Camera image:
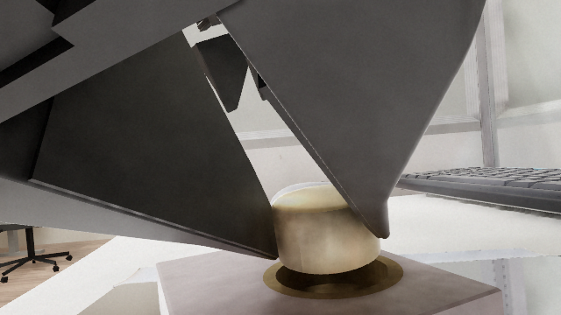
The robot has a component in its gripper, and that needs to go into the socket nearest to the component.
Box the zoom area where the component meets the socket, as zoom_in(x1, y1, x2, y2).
zoom_in(190, 75, 430, 315)
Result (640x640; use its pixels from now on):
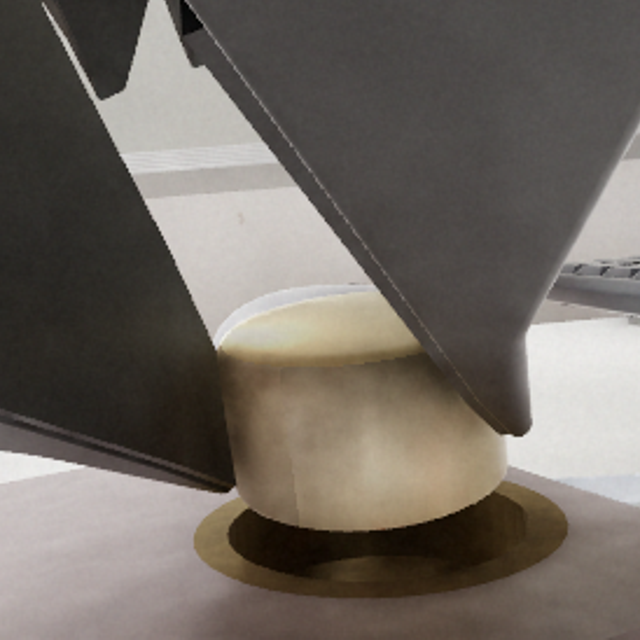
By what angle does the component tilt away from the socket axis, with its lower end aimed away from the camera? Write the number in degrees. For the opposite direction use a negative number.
7.2
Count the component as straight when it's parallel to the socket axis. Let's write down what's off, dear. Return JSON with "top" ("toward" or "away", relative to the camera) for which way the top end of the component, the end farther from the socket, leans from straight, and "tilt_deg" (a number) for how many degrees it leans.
{"top": "toward", "tilt_deg": 7.2}
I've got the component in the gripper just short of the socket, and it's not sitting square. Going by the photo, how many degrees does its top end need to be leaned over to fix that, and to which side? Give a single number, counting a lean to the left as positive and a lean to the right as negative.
-2.1°
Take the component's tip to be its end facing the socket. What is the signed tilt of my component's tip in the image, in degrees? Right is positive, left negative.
2.1°
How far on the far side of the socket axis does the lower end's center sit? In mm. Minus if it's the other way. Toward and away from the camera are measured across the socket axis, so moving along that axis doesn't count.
-1
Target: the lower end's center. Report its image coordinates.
(369, 468)
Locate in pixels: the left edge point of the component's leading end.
(236, 480)
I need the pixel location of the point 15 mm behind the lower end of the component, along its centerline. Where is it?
(352, 337)
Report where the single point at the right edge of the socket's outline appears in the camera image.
(527, 513)
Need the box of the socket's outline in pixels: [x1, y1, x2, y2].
[227, 477, 529, 581]
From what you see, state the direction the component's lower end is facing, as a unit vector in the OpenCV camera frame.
[0.14, 0.98, 0.13]
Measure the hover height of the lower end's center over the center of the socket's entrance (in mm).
6 mm
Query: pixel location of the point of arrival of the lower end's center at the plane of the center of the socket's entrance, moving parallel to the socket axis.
(374, 523)
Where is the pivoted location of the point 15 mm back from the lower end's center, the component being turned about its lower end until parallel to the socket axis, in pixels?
(357, 333)
